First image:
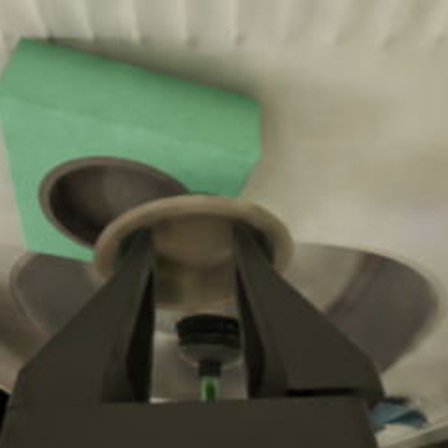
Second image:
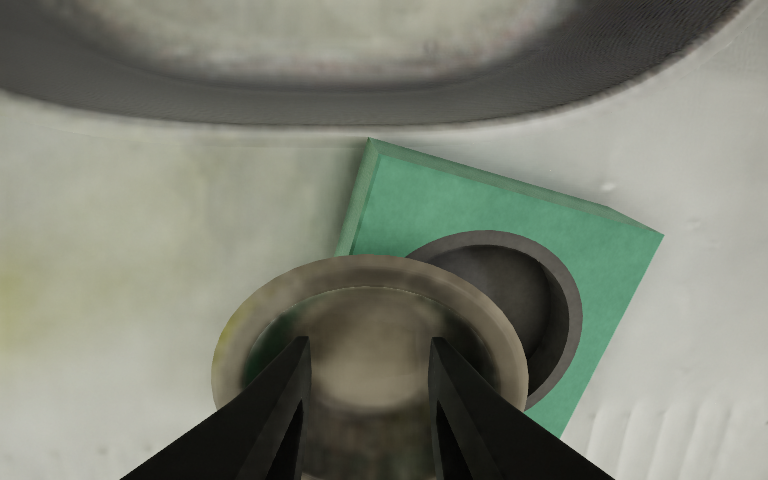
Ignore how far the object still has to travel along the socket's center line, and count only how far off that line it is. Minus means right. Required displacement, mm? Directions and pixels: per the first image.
27 mm
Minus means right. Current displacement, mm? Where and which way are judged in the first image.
-27 mm
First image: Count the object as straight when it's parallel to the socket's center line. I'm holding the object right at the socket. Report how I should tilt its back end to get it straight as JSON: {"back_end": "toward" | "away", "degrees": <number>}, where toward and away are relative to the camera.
{"back_end": "away", "degrees": 5.0}
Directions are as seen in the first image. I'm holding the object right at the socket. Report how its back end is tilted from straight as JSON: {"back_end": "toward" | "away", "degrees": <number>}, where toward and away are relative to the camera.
{"back_end": "toward", "degrees": 5.0}
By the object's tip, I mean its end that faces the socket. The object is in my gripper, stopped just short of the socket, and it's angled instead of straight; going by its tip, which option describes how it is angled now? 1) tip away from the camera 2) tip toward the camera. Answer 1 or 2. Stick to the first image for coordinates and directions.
1
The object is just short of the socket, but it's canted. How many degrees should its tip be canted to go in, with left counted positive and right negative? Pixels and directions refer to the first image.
-6.2°
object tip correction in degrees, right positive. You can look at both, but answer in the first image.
6.2
